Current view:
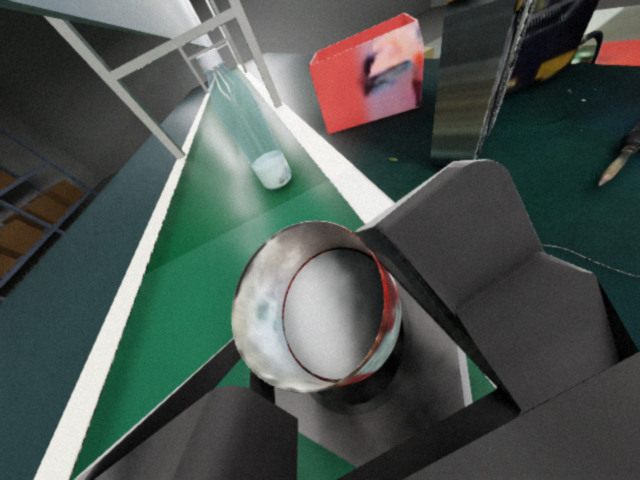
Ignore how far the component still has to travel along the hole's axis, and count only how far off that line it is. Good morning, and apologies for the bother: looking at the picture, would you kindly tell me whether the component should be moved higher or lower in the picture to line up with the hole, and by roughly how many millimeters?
Lower, by 10.9 mm
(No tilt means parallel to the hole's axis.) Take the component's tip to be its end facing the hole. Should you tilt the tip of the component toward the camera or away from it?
toward
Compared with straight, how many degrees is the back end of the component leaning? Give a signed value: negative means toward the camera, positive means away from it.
-7°
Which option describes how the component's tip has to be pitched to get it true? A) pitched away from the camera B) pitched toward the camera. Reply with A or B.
B
